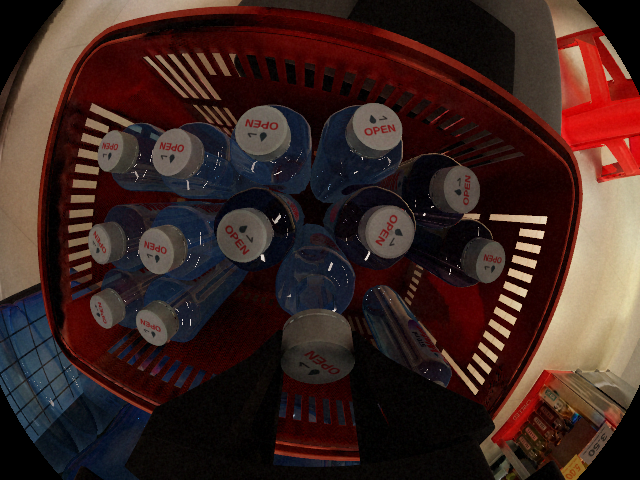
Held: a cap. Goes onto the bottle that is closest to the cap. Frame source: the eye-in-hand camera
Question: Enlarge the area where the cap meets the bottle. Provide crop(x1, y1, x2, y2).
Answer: crop(280, 260, 410, 390)
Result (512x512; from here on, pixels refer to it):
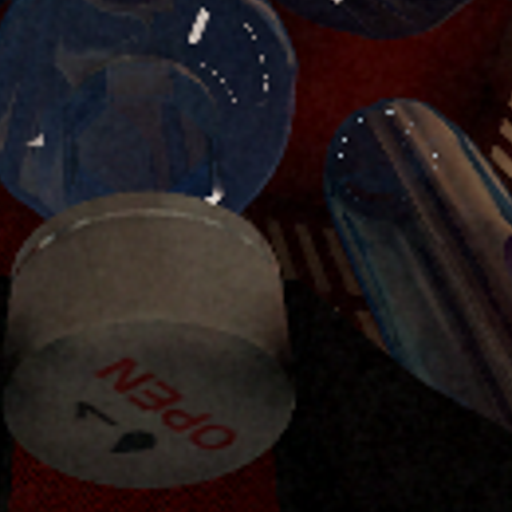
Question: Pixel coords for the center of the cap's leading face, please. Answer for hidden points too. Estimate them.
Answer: [145, 289]
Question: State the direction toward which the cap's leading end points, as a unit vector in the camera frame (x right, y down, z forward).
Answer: [-0.03, -0.41, 0.91]
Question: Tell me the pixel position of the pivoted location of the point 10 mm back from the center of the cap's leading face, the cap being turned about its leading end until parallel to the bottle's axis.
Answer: [147, 334]
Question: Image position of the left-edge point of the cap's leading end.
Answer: [11, 292]
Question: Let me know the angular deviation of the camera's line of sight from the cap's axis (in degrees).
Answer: 46
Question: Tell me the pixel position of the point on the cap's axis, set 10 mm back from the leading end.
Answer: [146, 352]
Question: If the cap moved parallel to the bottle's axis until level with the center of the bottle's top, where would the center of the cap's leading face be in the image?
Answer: [138, 167]
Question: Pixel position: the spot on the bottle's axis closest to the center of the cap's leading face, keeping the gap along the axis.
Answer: [150, 291]
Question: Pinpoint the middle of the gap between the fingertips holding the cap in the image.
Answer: [145, 319]
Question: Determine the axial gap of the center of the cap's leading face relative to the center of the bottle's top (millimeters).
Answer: 37.4
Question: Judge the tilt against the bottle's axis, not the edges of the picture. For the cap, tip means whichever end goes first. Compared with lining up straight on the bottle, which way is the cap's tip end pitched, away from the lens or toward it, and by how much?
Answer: Toward the lens, 15°
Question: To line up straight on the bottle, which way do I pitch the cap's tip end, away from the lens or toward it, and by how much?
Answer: Away from the lens, 15°
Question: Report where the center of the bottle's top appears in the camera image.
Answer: [142, 168]
